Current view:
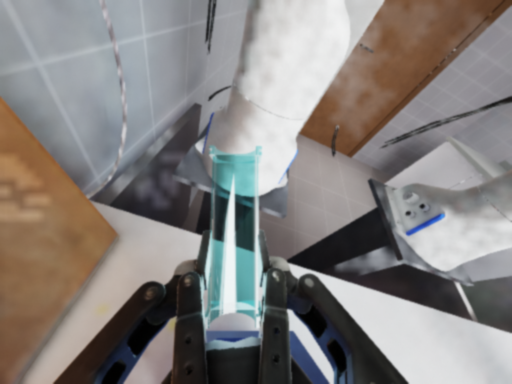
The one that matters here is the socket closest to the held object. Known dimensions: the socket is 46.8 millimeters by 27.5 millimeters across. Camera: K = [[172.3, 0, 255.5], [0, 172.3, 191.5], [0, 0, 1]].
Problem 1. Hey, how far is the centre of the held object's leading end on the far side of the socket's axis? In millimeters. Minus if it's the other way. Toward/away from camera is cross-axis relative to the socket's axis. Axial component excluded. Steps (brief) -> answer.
Leading end at (233, 318), socket at (247, 351)
Gap along the axis ≈ 18.9 mm
Pushed straight in, it lands at (228, 344)
Its miss has a component of 2.3 px farther from the camera
Scale that way ≈ 1.03 px/mm
Offset = 2.3 / 1.03 = 2.2 mm
Answer: 2.2

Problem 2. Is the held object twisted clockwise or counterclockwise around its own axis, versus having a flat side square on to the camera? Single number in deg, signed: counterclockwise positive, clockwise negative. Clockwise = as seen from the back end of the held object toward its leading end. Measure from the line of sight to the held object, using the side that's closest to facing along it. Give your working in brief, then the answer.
Across its leading end, its midline runs from (206, 318) to (261, 318)
Square to the camera, that would run from (205, 320) to (261, 316)
So it's rolled about 5° clockwise
Answer: -5

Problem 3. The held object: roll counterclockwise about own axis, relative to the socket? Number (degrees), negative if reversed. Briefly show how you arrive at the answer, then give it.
Across its leading end, its midline runs from (206, 318) to (261, 318)
Matched to the socket, that would run from (205, 323) to (259, 313)
So it's rolled about 16° clockwise
Answer: -16

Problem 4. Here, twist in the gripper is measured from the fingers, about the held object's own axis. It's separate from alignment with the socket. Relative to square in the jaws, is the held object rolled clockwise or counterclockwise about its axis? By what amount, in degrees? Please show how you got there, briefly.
Across its leading end, its midline runs from (206, 318) to (261, 318)
Square in the fingers, that would run from (205, 320) to (261, 316)
So it's rolled about 6° clockwise
Answer: Clockwise, 6 degrees

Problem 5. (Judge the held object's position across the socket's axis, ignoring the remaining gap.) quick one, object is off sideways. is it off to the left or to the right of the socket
to the left

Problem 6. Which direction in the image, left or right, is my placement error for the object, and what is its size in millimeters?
Left, 15.3 mm

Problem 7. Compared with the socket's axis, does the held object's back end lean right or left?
Left

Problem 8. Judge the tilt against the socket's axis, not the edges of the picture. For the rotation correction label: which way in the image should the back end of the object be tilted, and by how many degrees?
Right, 11°
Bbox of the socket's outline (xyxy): [215, 337, 283, 370]
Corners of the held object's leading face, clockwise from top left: (209, 310), (260, 309), (262, 328), (201, 328)
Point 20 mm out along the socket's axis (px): (253, 323)
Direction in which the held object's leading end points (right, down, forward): [0.00, 0.99, -0.13]
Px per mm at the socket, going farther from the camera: 1.1
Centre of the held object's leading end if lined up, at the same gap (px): (252, 325)
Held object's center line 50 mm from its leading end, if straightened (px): (246, 253)
